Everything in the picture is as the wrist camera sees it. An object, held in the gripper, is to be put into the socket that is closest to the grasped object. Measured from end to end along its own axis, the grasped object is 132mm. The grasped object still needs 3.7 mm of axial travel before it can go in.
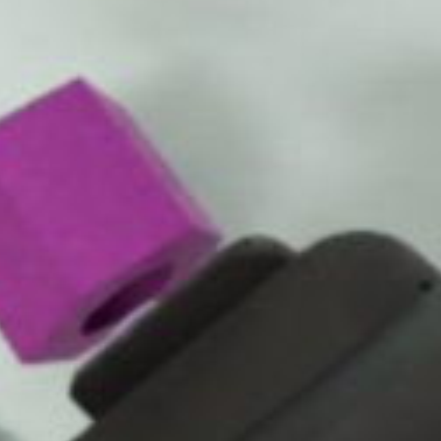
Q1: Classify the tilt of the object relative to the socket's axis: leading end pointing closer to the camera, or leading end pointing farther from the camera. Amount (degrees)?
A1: 7° farther
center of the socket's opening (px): (128, 300)
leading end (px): (138, 317)
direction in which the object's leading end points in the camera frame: [-0.55, -0.76, 0.36]
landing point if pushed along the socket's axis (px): (127, 301)
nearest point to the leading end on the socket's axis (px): (139, 316)
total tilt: 7°
